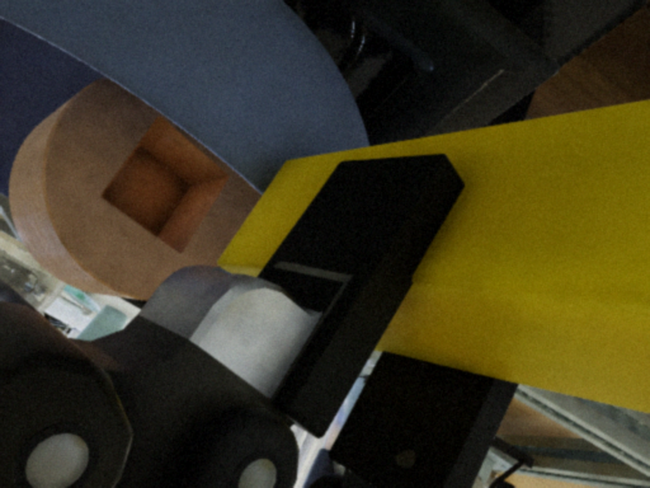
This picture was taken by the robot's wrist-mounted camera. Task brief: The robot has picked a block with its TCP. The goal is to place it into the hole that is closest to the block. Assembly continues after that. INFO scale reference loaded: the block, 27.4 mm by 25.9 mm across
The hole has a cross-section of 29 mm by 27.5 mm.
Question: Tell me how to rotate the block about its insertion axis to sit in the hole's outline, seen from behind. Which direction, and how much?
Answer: Counterclockwise, 3 degrees
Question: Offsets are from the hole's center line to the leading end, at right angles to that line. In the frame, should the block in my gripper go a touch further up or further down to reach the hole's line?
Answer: up
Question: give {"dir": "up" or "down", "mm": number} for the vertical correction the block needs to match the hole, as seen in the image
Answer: {"dir": "up", "mm": 19}
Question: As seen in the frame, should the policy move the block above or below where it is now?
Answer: Above
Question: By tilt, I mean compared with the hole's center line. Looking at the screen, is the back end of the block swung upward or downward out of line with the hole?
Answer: downward
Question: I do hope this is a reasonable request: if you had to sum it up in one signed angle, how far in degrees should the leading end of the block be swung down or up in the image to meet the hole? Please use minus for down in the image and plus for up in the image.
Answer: -2°
